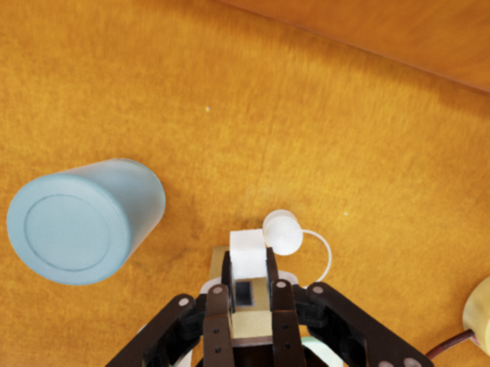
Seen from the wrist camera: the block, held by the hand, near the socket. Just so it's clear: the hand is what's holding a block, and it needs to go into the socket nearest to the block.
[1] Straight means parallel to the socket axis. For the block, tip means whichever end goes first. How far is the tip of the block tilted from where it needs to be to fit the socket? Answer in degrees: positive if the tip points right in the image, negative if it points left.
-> +4°

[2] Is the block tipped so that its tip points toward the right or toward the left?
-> Its tip points toward the right.

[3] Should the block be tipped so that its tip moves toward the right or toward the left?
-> Its tip should move toward the left.

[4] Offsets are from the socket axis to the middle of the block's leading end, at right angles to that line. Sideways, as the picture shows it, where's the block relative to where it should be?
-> Too far right

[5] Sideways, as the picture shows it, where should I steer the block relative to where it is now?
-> Further left

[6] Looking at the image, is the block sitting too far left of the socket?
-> No

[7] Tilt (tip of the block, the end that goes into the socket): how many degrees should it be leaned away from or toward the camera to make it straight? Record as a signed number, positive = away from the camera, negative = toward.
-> -9°

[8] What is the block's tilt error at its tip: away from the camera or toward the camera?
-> The tip is off by 9° away from the camera.

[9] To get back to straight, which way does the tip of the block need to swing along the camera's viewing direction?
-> Toward the camera
